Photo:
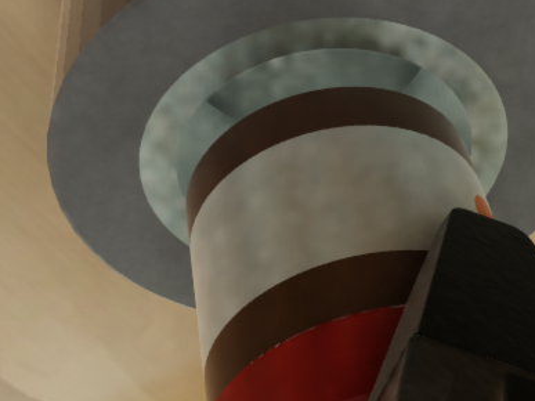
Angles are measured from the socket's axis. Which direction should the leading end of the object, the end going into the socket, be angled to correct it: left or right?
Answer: right
